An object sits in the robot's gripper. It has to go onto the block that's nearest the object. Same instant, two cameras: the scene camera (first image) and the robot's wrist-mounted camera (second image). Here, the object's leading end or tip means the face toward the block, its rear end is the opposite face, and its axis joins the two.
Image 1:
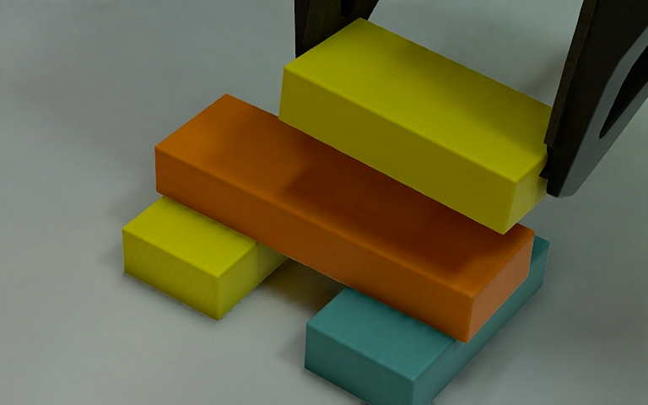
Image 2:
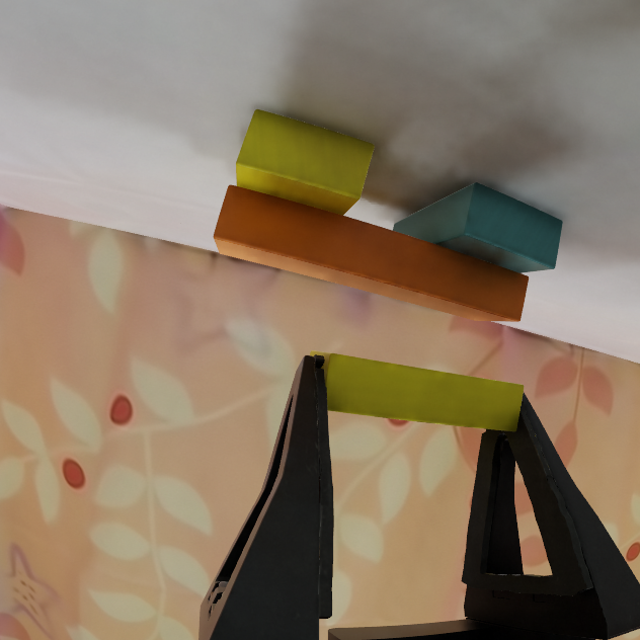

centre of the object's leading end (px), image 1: (422, 146)
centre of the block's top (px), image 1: (339, 187)
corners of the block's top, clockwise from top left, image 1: (153, 147), (227, 91), (536, 229), (471, 298)
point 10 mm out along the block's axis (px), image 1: (341, 152)
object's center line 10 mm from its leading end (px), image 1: (429, 109)
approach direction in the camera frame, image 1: [-0.04, 0.78, 0.63]
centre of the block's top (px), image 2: (366, 285)
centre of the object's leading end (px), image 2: (416, 367)
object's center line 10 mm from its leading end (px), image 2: (410, 400)
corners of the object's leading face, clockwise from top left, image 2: (310, 350), (330, 352), (525, 384), (475, 377)
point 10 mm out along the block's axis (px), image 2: (358, 319)
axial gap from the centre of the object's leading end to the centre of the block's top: 2.0 cm
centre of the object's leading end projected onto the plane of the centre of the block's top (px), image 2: (431, 302)
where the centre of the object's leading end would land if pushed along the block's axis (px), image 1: (416, 216)

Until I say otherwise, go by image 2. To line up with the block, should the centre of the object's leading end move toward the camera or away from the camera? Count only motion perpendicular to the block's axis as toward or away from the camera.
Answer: toward

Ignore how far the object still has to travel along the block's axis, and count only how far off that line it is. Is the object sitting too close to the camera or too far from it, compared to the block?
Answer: Too far

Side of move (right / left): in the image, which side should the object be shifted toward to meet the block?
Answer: Left

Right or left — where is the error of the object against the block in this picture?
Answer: Right

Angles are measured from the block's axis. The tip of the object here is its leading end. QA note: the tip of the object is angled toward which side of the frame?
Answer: Left

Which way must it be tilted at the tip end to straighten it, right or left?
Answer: right

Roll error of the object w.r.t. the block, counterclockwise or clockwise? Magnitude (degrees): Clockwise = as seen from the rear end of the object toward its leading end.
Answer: clockwise, 1°

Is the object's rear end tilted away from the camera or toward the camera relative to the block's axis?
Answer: toward

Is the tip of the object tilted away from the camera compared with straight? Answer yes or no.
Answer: yes

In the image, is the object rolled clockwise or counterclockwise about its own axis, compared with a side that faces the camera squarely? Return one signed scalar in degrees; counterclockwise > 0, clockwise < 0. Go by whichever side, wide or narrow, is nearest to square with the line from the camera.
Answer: -23
